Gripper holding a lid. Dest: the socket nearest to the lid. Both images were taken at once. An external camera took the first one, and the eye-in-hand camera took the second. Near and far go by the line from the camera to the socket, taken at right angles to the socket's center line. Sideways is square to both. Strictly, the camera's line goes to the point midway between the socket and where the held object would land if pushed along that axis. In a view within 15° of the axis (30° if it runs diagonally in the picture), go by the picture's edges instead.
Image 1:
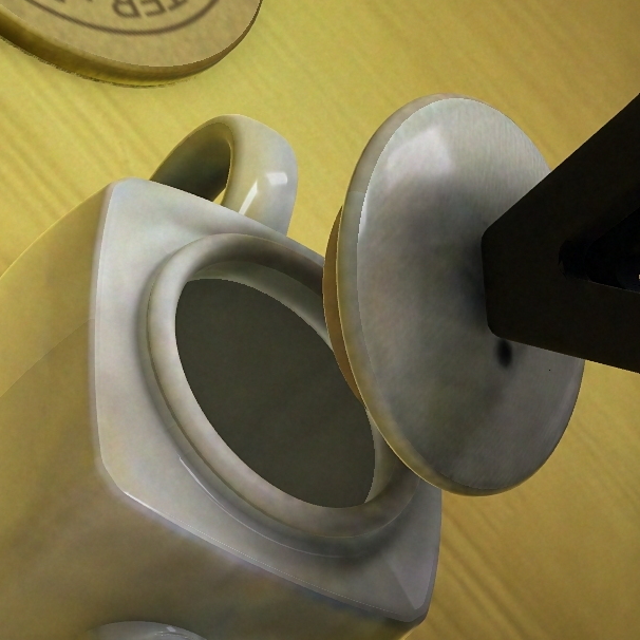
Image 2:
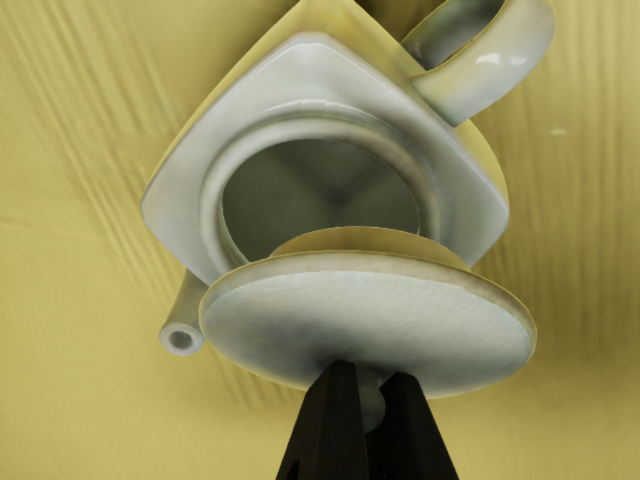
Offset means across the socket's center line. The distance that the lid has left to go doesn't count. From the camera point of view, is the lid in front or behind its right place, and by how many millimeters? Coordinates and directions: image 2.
In front, 1.4 mm

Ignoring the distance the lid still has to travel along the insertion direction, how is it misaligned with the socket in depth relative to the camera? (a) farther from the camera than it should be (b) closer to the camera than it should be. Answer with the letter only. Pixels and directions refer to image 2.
b

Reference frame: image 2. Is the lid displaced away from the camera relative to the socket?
No

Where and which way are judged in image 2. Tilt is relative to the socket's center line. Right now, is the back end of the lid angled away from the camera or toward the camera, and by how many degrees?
Away from the camera, 25 degrees

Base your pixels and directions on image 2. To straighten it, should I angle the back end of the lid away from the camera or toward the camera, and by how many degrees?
Toward the camera, 25 degrees

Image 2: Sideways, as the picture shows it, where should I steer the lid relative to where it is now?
Further left

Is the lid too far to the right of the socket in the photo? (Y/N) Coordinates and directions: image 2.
Y
